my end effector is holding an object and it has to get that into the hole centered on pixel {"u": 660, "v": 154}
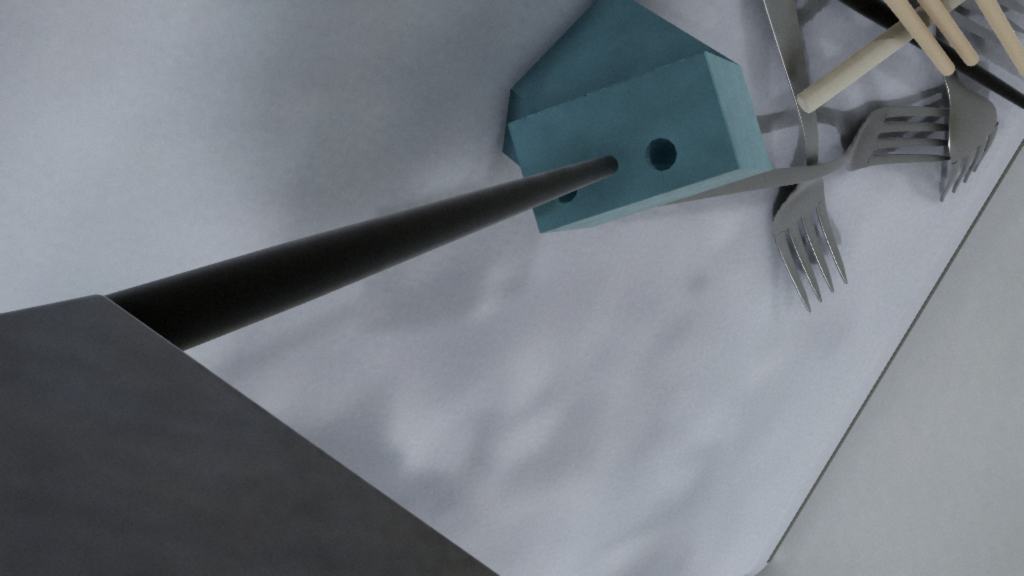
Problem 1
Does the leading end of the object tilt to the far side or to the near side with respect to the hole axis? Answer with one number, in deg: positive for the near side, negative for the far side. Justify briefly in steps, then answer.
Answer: If it were straight, the object would be seen about 17° from end-on
It's seen about 15° from end-on
Its tail end leans 17 - 15 = 2° to the near side, so its leading end points to the far side
=> -2
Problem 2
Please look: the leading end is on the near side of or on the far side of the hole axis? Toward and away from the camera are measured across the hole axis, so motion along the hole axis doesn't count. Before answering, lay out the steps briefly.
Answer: Leading end at [609, 165], hole at [660, 154]
Gap along the axis ≈ 10.9 mm
Pushed straight in, it lands at [623, 165]
Its miss has a component of 36.4 px to the far side
Scale that way ≈ 4.3 px/mm
Offset = 36.4 / 4.3 = 8.5 mm
=> Far side
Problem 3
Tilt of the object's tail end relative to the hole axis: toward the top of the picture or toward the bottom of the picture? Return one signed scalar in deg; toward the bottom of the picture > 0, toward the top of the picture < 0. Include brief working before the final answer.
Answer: Leading end at [609, 165]
50 mm back along its center line: [539, 189]
If it were straight, that would be at [526, 162]
The difference has a component of 25.7 px toward the bottom of the picture
At about 5.58 px/mm, that's 25.7 / 5.58 = 4.6 mm
Its tail end leans asin(4.6 / 50) = 5° that way, so its leading end points toward the top of the picture
=> +5
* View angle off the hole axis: 15°
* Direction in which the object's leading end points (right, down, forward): [0.32, -0.18, 0.93]
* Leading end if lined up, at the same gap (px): [647, 153]
